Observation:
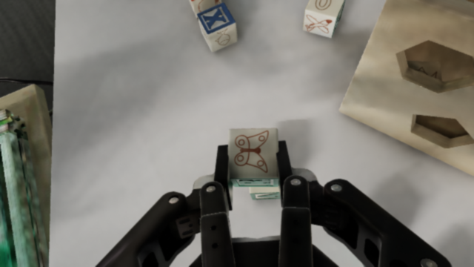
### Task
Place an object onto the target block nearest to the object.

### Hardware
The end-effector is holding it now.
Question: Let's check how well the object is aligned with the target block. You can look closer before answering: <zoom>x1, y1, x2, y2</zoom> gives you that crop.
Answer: <zoom>200, 130, 310, 240</zoom>
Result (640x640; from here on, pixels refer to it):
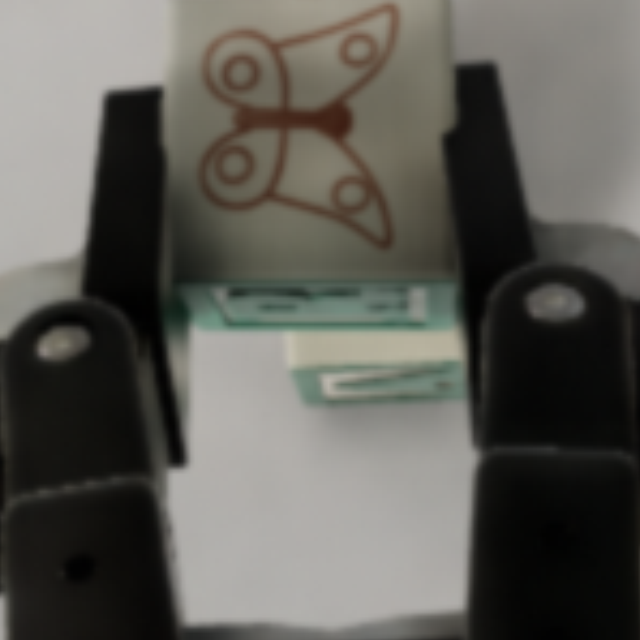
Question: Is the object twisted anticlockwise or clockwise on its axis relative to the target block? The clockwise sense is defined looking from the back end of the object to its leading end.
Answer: clockwise
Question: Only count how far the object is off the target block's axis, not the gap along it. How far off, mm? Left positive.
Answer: 7.0 mm
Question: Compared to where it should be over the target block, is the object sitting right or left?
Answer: left
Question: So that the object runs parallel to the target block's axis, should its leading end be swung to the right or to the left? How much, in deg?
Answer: right, 1°
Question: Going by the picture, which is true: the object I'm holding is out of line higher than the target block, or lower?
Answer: lower
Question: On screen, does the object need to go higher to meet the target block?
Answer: Yes
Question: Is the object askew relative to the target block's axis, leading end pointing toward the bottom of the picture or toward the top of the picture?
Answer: up
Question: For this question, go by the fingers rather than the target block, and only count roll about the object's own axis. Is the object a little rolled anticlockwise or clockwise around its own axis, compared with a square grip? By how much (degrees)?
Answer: clockwise, 4°
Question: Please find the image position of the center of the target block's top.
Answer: (392, 251)
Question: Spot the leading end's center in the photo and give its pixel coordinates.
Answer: (323, 200)
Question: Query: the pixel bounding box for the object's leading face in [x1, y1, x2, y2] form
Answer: [194, 71, 457, 334]
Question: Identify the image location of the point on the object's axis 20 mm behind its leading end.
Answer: (314, 156)
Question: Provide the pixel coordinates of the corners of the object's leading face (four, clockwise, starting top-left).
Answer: (197, 77), (449, 71), (457, 332), (194, 334)
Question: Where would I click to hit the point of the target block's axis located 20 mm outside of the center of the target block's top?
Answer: (387, 211)
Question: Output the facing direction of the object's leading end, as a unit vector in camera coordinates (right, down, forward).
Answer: [0.10, 0.33, 0.94]
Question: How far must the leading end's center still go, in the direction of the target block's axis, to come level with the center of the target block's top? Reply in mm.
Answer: Hard to tell when looking along the axis: about 17 to 43 mm. A look from the side would help.
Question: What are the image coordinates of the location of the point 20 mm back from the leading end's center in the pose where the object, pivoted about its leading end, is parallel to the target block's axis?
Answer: (311, 150)
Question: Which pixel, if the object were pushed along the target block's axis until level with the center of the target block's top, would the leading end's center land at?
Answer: (340, 271)
